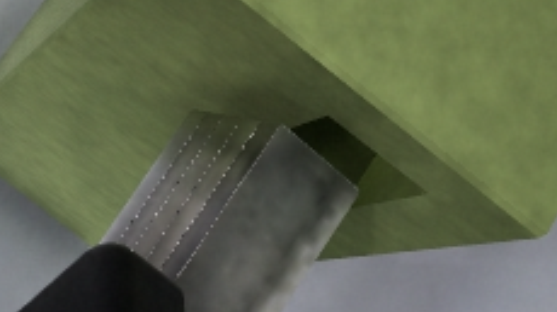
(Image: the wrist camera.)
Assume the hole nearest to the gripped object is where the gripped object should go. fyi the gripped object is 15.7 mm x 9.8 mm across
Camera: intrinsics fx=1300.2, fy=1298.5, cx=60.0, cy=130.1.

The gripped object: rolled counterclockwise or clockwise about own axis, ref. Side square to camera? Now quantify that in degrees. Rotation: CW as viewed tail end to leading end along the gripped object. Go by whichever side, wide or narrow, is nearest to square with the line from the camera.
clockwise, 30°

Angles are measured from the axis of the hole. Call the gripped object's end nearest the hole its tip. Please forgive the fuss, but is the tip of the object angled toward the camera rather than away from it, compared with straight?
Yes

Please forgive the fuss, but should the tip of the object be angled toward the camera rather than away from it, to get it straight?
No

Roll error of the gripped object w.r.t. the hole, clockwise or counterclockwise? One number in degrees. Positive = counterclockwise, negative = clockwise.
-15

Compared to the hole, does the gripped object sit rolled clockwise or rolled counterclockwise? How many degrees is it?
clockwise, 15°

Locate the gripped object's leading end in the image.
x=274, y=145

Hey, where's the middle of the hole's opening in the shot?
x=335, y=166

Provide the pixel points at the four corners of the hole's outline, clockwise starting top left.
x=252, y=141, x=329, y=114, x=429, y=193, x=339, y=210

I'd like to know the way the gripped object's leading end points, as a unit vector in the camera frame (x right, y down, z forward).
[0.57, -0.80, 0.17]

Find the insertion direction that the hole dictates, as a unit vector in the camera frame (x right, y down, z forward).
[0.57, -0.78, 0.26]

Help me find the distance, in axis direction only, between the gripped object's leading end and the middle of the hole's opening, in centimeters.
0.16 cm

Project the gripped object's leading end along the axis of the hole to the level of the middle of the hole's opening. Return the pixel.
x=283, y=131

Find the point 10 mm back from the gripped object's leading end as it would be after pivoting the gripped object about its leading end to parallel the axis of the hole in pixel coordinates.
x=212, y=236
